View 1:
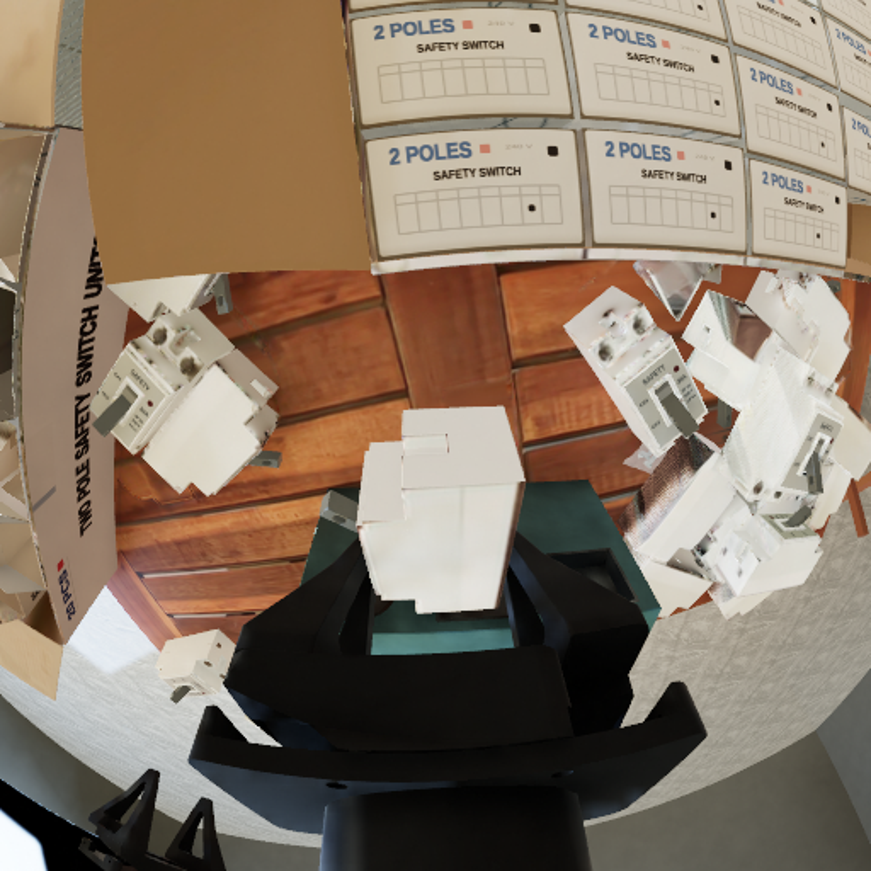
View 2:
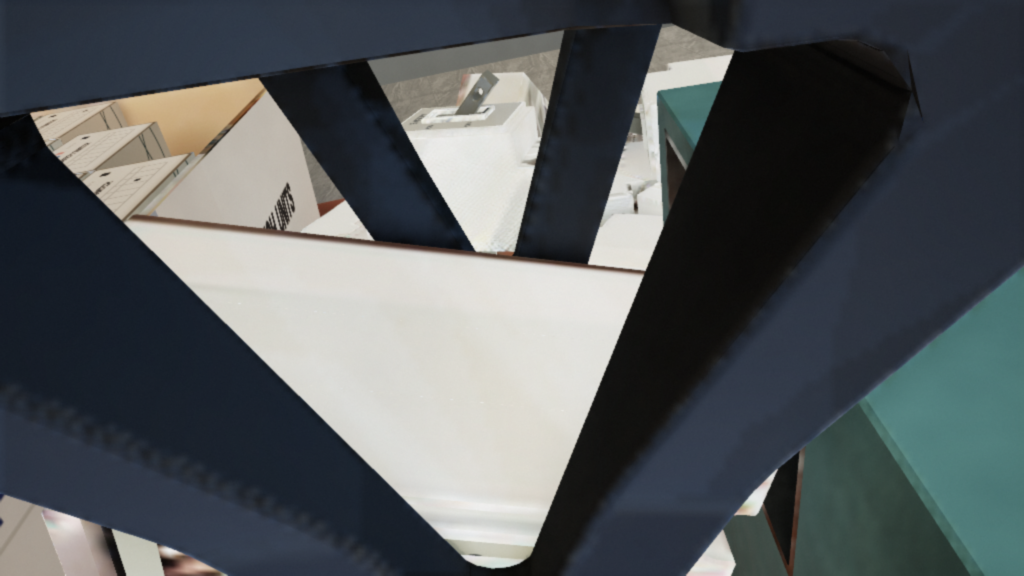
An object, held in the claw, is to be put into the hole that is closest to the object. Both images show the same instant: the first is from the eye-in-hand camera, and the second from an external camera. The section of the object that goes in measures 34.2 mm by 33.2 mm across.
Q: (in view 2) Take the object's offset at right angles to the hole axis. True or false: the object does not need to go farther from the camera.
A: False

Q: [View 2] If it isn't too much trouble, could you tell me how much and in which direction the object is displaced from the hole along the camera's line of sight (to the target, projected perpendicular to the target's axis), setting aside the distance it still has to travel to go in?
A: 8.3 mm toward the camera

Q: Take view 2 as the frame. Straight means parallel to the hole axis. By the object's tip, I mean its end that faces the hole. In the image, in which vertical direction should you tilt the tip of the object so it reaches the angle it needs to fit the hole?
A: Up

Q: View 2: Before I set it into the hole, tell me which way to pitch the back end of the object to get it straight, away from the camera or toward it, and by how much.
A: Away from the camera by 12°

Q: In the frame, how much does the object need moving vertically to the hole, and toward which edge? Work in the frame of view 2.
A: 5.5 mm, toward the top edge
